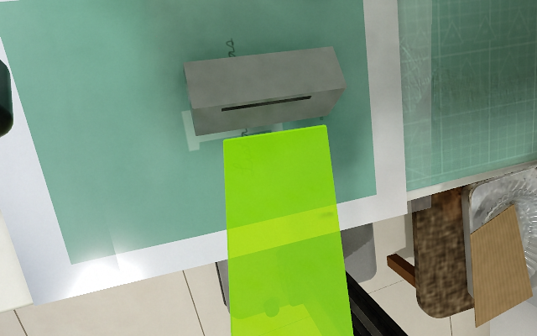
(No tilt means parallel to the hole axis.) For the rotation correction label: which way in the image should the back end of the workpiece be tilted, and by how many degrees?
Right, 10°
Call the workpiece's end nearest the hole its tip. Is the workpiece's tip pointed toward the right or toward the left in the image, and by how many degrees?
Toward the right, 10°
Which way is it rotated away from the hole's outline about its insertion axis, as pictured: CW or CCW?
CCW
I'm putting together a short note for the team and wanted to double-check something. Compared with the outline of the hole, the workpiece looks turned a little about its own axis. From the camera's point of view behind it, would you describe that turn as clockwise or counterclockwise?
Counterclockwise
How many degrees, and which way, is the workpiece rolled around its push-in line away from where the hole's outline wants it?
21° counterclockwise.
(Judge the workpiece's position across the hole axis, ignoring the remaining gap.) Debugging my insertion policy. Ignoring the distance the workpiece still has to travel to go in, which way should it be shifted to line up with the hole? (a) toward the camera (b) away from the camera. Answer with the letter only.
b
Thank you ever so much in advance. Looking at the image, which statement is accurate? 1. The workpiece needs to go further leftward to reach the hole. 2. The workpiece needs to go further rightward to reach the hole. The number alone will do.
2
